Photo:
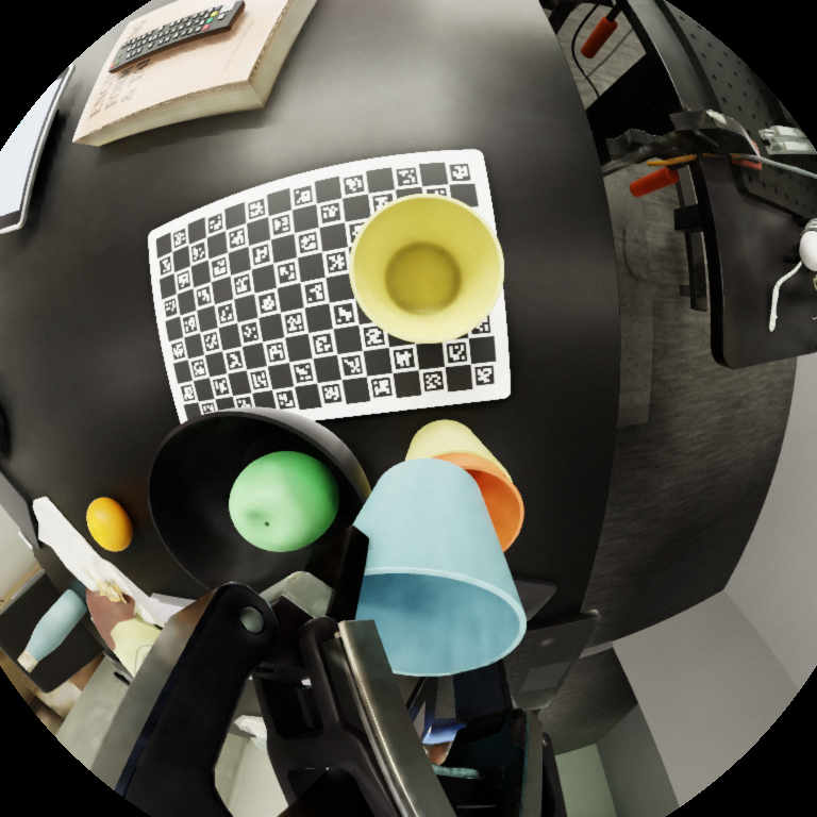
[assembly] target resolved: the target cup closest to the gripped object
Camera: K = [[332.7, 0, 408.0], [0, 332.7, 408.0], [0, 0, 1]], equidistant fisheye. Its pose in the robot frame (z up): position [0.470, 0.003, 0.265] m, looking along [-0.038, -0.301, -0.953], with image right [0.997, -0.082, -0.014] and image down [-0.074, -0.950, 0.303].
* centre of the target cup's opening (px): (459, 524)
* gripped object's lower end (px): (427, 503)
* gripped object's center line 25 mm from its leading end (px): (424, 534)
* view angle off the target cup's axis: 38°
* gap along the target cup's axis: 5.0 mm
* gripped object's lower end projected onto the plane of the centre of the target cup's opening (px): (427, 497)
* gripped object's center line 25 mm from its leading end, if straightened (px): (429, 532)
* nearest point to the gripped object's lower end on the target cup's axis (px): (460, 530)
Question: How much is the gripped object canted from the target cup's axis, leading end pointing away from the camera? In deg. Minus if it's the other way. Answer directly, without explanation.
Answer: -3
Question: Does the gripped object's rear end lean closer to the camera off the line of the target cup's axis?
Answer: no
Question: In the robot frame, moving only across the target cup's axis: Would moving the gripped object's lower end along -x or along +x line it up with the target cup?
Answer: +x
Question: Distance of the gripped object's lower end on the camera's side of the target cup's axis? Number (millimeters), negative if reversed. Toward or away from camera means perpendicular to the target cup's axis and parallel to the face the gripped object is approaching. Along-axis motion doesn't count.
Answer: 21.7
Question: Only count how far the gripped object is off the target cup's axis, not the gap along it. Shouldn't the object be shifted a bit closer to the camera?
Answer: No
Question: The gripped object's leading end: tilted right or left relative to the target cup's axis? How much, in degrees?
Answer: 6° right
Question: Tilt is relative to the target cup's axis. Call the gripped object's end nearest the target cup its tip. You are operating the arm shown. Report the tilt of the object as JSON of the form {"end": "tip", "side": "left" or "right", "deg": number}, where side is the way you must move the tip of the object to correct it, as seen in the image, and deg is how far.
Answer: {"end": "tip", "side": "left", "deg": 6}
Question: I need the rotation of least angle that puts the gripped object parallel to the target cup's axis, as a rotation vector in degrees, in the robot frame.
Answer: [-4, 5, 0]
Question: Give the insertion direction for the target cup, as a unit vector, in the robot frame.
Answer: [0.00, 0.00, -1.00]
